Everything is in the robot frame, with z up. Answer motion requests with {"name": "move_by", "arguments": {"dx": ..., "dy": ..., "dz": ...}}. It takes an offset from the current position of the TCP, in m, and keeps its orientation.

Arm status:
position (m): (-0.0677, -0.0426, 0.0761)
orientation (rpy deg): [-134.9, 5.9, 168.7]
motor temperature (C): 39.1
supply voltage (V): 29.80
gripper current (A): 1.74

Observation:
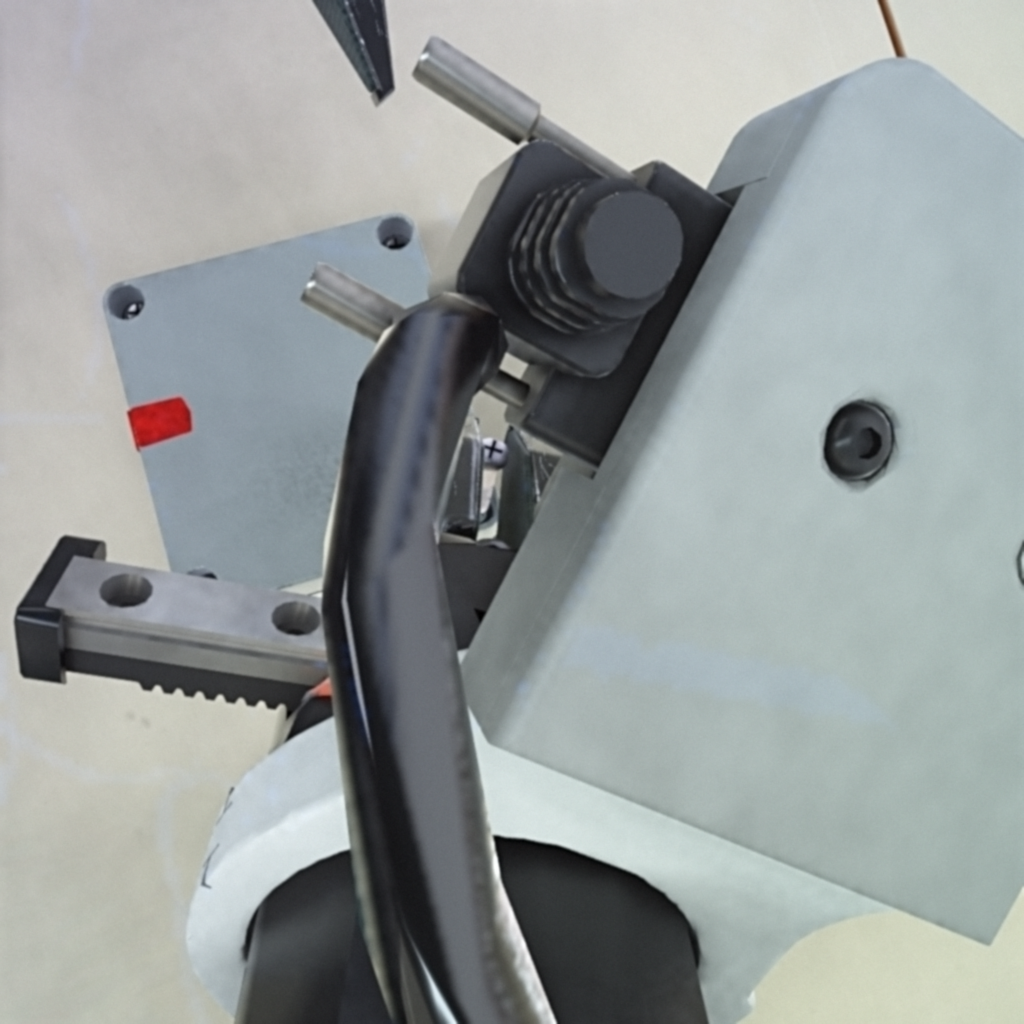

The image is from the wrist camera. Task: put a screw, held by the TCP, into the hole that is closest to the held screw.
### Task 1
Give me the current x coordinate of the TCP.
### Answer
-0.0677 m
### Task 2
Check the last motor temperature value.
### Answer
39.1 C
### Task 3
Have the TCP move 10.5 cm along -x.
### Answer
{"name": "move_by", "arguments": {"dx": -0.1050, "dy": 0.0000, "dz": 0.0000}}
